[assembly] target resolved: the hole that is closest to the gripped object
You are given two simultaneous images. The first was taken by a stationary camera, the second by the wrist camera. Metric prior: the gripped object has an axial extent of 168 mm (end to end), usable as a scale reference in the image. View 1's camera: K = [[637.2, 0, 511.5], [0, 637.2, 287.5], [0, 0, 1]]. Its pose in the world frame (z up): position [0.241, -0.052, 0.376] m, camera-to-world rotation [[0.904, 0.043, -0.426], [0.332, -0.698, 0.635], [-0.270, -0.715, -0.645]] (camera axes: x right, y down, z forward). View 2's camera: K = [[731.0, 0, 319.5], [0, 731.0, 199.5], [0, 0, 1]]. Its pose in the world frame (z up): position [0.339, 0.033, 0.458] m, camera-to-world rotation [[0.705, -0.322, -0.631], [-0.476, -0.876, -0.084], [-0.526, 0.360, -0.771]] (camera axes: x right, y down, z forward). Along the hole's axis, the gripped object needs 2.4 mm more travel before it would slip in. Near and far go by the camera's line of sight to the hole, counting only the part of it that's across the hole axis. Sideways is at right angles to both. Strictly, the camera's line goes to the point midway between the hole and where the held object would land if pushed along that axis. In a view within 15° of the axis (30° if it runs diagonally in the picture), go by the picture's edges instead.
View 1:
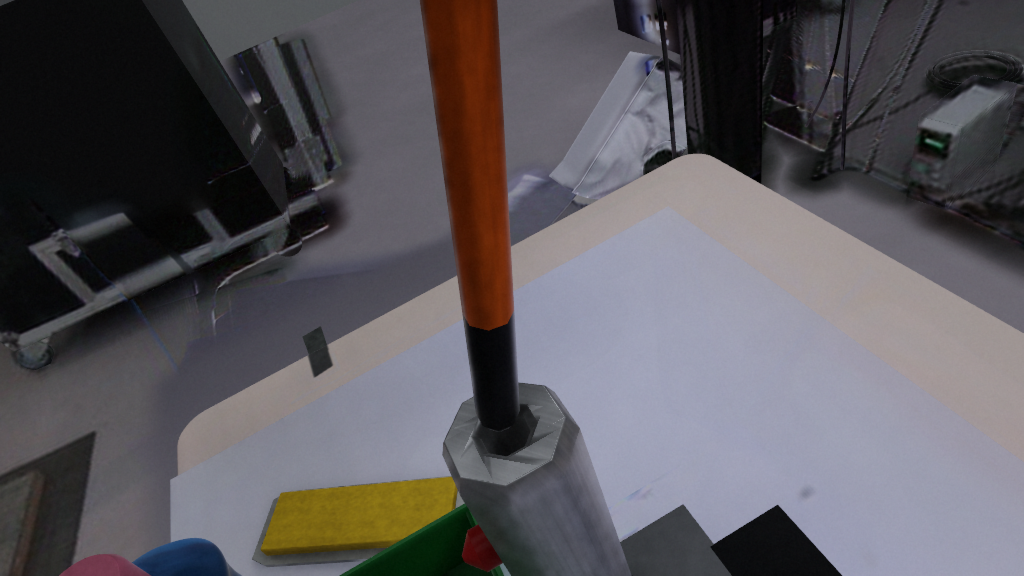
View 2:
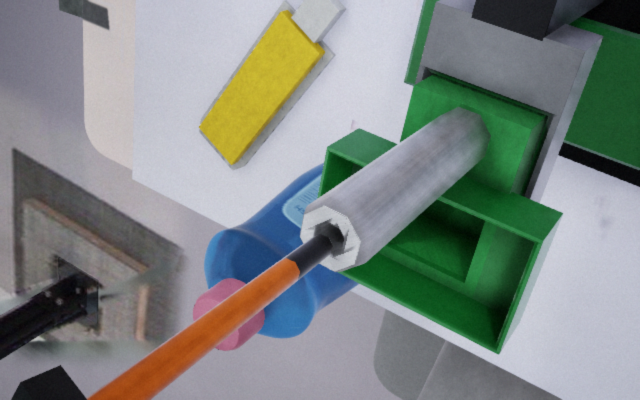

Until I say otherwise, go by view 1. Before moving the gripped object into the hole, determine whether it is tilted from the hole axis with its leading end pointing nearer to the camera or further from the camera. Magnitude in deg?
further, 6°
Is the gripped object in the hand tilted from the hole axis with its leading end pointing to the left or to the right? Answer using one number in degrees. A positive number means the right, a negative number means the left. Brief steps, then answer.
Leading end at (498, 421)
50 mm back along its center line: (475, 182)
If it were straight, that would be at (385, 189)
The difference has a component of 82.9 px to the right
At about 8.14 px/mm, that's 82.9 / 8.14 = 10.2 mm
Its rear end leans asin(10.2 / 50) = 12° that way, so its leading end points to the left
Answer: -12
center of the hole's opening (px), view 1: (503, 429)
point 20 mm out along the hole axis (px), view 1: (468, 356)
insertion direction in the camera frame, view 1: [0.27, 0.72, 0.64]
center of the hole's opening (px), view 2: (329, 239)
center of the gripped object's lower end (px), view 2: (324, 242)
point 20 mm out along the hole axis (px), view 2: (293, 266)
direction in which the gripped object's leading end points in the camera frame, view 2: [0.38, -0.23, 0.90]
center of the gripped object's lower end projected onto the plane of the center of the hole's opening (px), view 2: (328, 239)
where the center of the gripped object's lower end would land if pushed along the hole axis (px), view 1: (502, 429)
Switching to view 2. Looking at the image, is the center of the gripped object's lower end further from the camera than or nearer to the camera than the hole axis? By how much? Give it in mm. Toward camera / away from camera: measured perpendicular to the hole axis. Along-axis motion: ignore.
further, 0.2 mm
